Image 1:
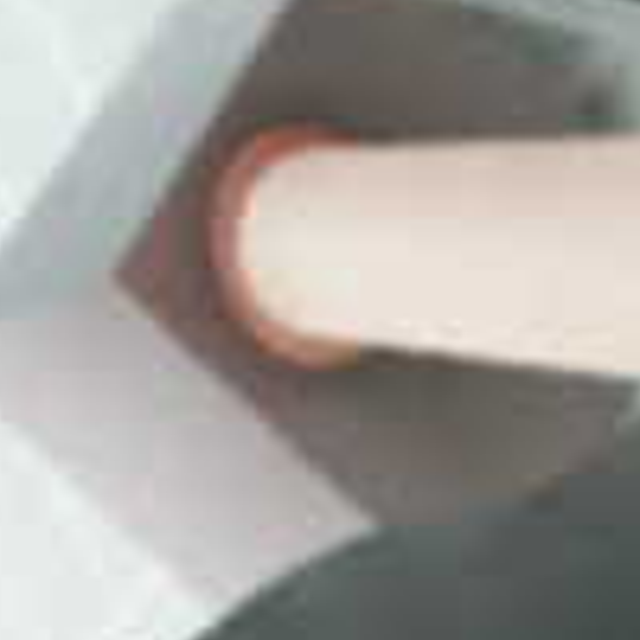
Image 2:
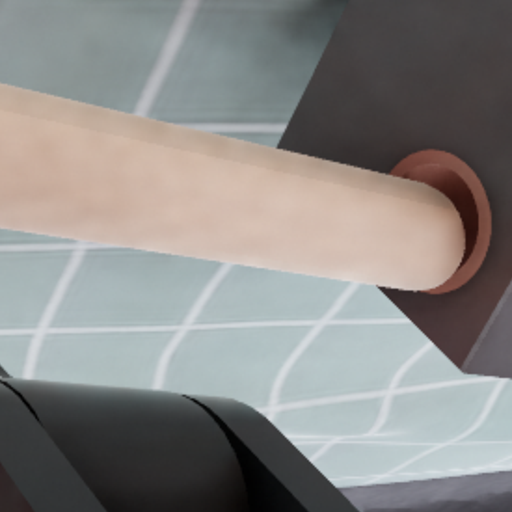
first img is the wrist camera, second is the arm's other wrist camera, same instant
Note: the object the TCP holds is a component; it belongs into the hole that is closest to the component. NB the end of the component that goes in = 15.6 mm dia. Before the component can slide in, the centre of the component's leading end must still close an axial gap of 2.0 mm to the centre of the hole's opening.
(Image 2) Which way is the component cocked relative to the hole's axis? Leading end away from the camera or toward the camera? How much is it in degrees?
Away, 12°
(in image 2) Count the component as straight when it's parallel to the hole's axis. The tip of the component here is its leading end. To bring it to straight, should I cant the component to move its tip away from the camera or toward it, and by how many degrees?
Tip toward the camera, 12°
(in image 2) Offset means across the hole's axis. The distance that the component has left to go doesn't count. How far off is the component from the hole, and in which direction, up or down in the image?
2.6 mm down
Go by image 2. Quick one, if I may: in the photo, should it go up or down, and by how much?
Up, 2.6 mm
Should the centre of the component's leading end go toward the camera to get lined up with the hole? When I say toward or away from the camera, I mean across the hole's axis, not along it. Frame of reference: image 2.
No
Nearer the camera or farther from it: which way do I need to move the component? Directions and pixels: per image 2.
Farther from it.
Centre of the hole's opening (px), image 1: (309, 242)
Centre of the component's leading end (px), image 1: (296, 239)
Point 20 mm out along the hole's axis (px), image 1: (435, 196)
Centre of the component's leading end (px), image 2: (423, 237)
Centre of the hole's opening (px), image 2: (430, 220)
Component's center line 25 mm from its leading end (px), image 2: (318, 217)
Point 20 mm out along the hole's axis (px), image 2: (326, 202)
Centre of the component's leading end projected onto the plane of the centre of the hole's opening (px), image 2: (433, 239)
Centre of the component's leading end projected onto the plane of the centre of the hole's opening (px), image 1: (285, 244)
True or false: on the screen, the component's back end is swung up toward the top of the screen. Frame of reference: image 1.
False
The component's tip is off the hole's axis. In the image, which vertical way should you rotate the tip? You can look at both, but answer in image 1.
Down
